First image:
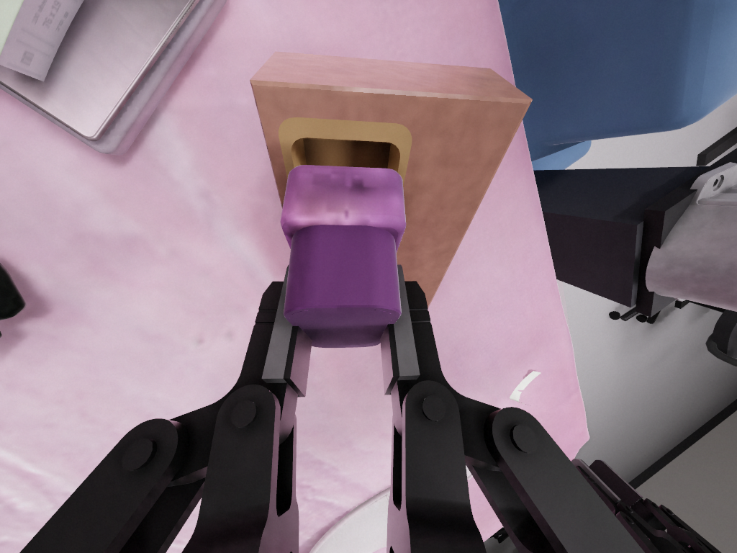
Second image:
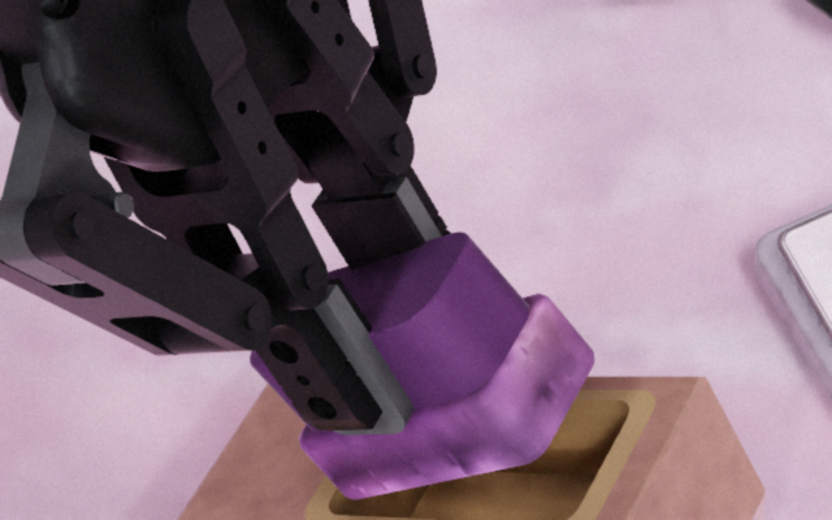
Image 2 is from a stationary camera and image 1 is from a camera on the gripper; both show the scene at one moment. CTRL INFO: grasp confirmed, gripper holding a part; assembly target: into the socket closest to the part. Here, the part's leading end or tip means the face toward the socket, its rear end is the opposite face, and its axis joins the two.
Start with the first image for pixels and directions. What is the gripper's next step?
Tilt the part's rear end 14° toward the viewer, pivoting on its leading end. Shift the part 3.4 mm away from the viewer. Then guide it straight in.
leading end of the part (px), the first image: [346, 230]
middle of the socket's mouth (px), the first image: [346, 223]
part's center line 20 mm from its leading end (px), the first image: [346, 277]
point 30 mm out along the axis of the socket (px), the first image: [345, 279]
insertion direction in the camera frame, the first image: [-0.04, -0.79, 0.62]
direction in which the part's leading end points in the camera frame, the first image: [-0.03, -0.91, 0.41]
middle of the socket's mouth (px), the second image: [476, 458]
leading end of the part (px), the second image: [471, 430]
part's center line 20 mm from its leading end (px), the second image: [413, 366]
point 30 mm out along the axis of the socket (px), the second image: [415, 359]
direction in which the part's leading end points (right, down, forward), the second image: [0.62, 0.70, 0.36]
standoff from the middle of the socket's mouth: 8.8 mm
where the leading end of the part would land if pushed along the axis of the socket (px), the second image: [488, 458]
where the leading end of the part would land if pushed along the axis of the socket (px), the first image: [347, 216]
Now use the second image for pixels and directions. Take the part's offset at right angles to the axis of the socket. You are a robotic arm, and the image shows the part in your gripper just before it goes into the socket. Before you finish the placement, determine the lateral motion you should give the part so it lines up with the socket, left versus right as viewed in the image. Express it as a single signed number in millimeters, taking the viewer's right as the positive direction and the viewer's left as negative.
-2.2 mm
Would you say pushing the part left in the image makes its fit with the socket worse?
No
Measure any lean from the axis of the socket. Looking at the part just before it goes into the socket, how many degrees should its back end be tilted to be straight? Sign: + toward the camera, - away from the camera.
+10°
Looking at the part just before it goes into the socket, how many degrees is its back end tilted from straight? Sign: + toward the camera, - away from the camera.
-10°
